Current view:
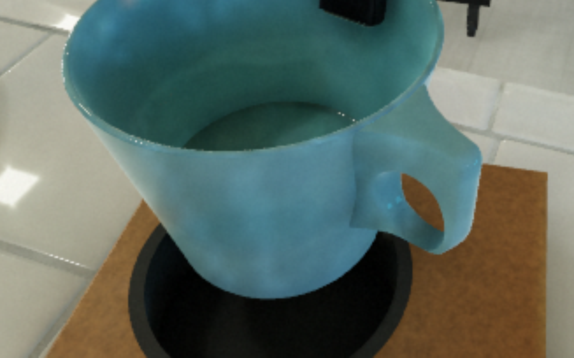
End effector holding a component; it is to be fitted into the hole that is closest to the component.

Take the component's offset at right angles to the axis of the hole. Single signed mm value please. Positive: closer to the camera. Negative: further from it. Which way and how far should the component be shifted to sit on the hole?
17

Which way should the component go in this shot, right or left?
It should go left.
